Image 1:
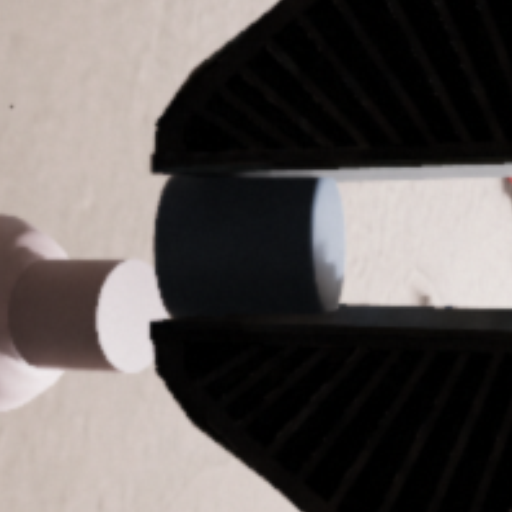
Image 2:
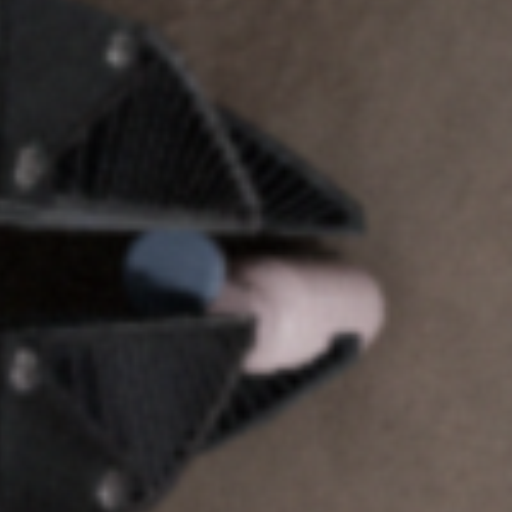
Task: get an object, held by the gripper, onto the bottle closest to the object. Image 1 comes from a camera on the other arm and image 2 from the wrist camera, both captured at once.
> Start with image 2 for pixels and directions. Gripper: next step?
Swing the object's rear end 17° away from the camera, pivoting on its leading end. Shift the object 7 mm down in the image and 4 mm toward the camera. Then push it straight on.

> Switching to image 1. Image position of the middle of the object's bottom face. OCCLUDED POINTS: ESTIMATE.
[176, 246]

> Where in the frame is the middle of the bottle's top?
[133, 316]

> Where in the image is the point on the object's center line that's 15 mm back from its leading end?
[330, 245]

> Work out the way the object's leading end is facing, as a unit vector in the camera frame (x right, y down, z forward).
[-0.99, 0.01, 0.13]

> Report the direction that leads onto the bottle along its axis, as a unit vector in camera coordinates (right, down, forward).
[-0.91, 0.00, 0.42]

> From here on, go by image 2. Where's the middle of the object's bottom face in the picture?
[179, 272]

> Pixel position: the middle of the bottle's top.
[221, 316]

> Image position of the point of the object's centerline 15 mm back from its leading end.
[169, 272]

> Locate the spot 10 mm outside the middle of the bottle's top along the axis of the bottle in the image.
[198, 318]

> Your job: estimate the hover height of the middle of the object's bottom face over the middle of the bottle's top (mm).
8 mm

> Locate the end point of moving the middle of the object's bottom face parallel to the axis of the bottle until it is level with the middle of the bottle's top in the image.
[199, 273]

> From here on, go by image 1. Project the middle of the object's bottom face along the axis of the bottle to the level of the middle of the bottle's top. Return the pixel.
[106, 246]

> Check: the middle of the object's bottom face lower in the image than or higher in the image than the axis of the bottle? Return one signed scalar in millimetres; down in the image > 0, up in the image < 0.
-7

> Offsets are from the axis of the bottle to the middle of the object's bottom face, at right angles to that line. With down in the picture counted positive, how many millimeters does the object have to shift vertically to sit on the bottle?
7 mm
